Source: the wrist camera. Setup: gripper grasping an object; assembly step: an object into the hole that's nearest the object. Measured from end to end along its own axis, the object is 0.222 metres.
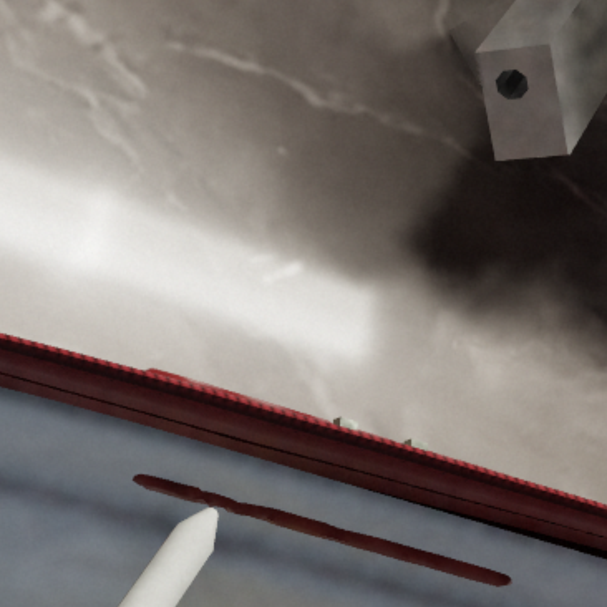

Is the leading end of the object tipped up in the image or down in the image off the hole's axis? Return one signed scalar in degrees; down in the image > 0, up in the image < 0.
2

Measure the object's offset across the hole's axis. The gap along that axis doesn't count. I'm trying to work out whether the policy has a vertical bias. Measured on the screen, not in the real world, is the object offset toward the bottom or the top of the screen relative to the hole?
Top

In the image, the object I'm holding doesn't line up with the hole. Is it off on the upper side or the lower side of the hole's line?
upper

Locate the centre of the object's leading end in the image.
(212, 512)

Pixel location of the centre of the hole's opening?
(512, 84)

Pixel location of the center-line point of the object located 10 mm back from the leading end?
(186, 549)

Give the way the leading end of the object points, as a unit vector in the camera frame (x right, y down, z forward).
[0.47, -0.45, 0.76]

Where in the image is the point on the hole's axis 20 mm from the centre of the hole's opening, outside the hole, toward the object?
(487, 118)

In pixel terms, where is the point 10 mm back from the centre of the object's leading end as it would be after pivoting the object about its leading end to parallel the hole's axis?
(184, 550)

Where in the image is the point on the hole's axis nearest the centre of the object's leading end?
(189, 537)

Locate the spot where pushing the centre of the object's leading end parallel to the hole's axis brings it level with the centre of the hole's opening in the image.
(530, 63)
